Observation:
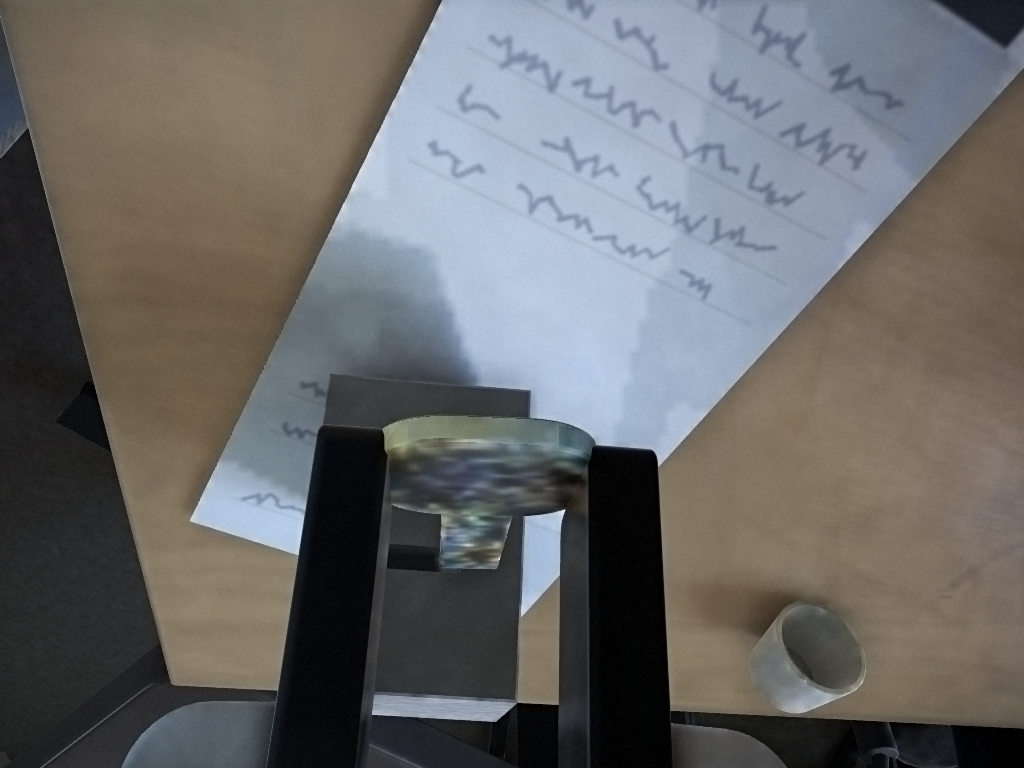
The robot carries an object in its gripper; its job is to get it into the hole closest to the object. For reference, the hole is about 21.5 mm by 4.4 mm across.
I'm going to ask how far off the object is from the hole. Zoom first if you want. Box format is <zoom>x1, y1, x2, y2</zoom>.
<zoom>220, 330, 600, 710</zoom>
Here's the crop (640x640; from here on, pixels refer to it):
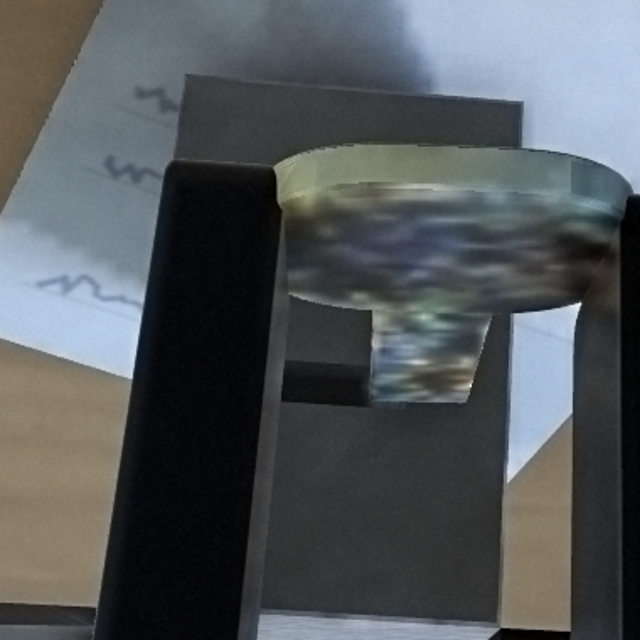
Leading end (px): x=418, y=384
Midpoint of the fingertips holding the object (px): x=440, y=250
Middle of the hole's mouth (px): x=304, y=382
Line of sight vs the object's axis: 13.2°
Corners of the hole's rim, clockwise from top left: x=202, y=354, x=408, y=368, x=406, y=410, x=197, y=395
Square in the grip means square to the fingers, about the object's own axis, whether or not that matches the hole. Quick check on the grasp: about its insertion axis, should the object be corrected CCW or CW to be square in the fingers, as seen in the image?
CW
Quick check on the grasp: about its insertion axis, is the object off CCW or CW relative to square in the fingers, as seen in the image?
CCW
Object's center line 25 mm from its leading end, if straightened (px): x=436, y=306
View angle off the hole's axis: 13.1°
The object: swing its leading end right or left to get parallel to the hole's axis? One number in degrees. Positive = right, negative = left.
-0.6
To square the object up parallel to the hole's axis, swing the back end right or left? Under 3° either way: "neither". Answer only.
neither
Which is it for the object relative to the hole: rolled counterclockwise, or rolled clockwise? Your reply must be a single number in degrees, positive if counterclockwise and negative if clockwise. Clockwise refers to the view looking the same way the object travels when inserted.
2.3
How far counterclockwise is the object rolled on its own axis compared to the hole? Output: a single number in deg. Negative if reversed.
2.3
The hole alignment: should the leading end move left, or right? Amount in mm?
10.6 mm left
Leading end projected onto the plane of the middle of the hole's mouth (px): x=404, y=443
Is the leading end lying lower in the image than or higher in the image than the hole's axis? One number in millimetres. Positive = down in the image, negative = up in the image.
6.2
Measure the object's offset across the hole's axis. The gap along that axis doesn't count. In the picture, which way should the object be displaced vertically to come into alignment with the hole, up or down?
Up
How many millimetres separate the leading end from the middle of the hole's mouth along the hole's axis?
Can't tell exactly when looking along the axis: roughly 15 to 33 mm. A look from the side would help.
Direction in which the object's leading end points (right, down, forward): [-0.09, 0.40, 0.91]
